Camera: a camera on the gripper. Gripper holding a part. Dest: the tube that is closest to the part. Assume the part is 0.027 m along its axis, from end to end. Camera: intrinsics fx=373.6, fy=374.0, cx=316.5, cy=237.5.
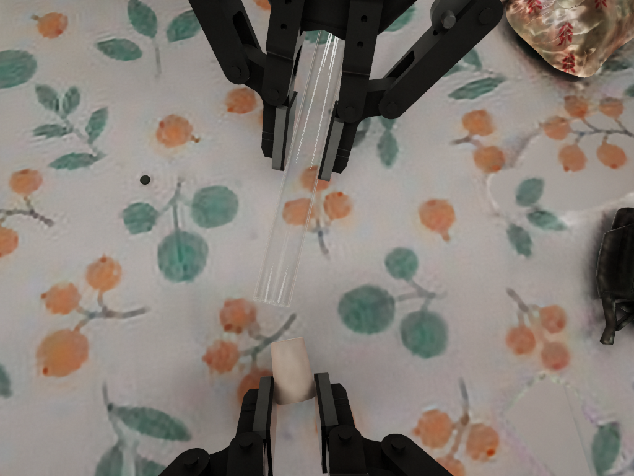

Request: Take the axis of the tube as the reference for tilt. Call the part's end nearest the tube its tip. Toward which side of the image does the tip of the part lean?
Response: Left
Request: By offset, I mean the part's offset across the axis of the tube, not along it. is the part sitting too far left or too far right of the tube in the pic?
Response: too far right
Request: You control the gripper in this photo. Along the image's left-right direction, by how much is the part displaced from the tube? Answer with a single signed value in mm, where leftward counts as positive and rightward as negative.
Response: -11.6 mm
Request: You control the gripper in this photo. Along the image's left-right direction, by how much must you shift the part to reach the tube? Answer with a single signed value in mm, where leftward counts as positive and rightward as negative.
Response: +11.6 mm
